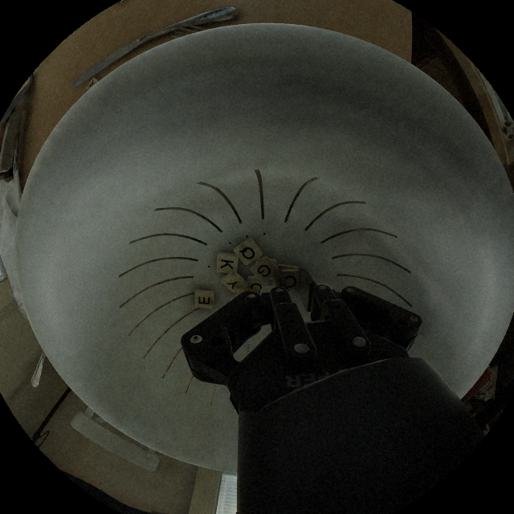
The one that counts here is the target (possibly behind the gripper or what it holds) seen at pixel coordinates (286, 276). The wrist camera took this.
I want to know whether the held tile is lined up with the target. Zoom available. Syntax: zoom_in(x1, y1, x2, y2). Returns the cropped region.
zoom_in(240, 220, 340, 320)
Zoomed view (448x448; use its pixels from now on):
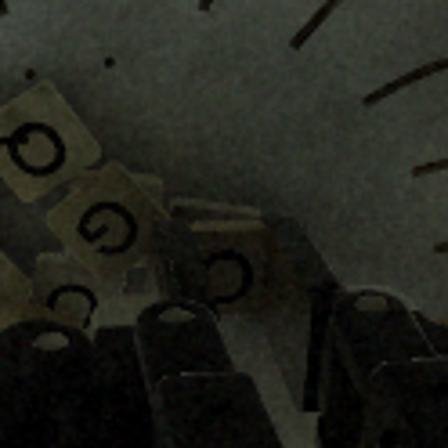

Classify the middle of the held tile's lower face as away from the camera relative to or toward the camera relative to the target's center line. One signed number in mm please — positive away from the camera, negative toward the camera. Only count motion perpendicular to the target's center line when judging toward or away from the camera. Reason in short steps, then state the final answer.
Leading end at [220, 264], target at [210, 252]
Gap along the axis ≈ 6.9 mm
Pushed straight on, it lands at [217, 249]
Its miss has a component of 1.8 px toward the camera
Scale that way ≈ 4.41 px/mm
Offset = 1.8 / 4.41 = 0.4 mm
=> -0.4

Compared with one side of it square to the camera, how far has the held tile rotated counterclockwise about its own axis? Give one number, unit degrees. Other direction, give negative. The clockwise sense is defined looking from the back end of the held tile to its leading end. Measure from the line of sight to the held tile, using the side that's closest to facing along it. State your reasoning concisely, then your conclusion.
Across its leading end, its midline runs from [172, 266] to [266, 263]
Square to the camera, that would run from [175, 282] to [264, 247]
So it's rolled about 22° clockwise
=> -22

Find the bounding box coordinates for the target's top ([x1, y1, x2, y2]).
[156, 203, 265, 298]

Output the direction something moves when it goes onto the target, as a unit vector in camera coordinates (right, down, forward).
[0.06, -0.36, 0.93]

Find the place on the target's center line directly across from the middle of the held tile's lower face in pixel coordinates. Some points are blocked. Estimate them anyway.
[212, 268]

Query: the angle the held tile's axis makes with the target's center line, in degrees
5 deg
